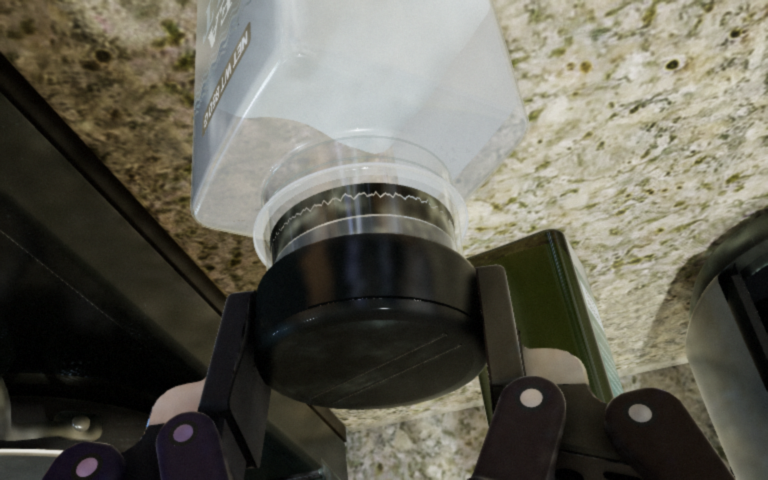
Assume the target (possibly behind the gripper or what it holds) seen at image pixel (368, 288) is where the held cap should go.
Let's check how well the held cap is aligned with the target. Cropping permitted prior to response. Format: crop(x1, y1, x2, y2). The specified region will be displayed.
crop(170, 20, 590, 440)
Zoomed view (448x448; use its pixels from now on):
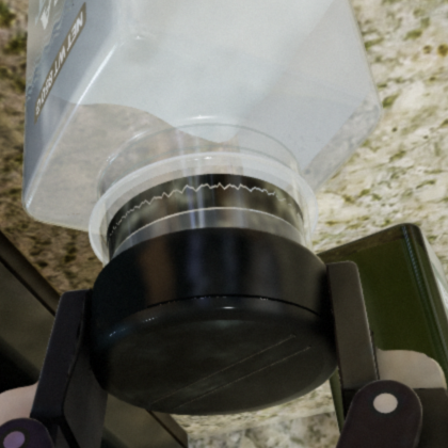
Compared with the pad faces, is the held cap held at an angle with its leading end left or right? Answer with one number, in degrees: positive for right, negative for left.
-1
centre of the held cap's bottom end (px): (212, 293)
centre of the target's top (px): (211, 286)
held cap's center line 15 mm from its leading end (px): (215, 352)
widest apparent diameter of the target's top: 212 px
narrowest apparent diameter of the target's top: 108 px
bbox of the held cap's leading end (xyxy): [92, 225, 331, 346]
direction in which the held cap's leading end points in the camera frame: [-0.06, -0.83, 0.56]
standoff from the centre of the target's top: 1.8 mm
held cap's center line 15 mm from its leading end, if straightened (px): (219, 351)
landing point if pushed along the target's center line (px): (211, 286)
